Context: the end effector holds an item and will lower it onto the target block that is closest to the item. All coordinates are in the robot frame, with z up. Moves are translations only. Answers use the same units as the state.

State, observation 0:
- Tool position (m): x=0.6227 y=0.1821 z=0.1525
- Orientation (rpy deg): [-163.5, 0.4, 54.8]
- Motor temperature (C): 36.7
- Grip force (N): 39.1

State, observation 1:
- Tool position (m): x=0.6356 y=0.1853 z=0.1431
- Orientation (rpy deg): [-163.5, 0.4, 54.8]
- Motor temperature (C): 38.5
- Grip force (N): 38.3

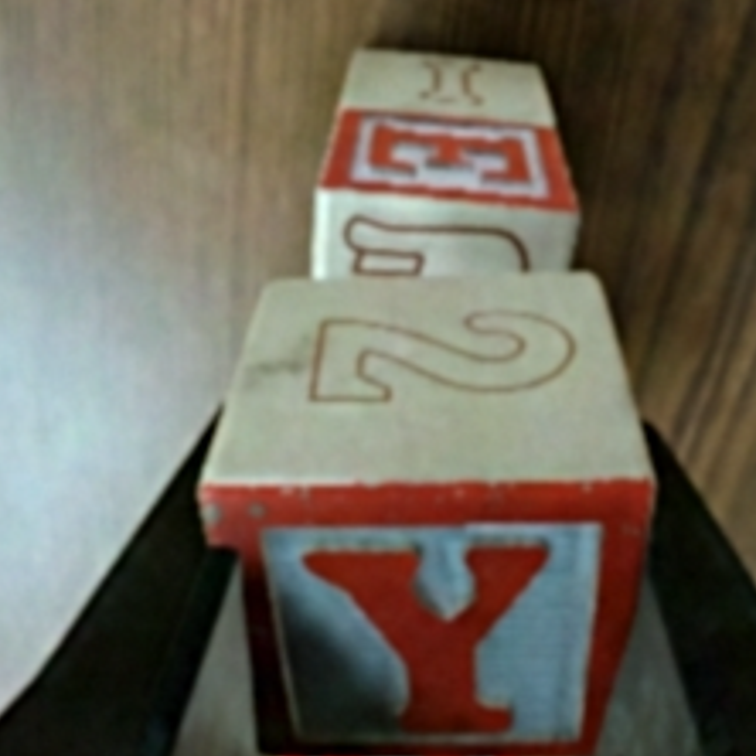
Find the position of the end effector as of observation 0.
x=0.6227 y=0.1821 z=0.1525
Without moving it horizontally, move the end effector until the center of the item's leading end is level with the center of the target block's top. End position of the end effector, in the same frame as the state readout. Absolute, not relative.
x=0.6356 y=0.1853 z=0.1190
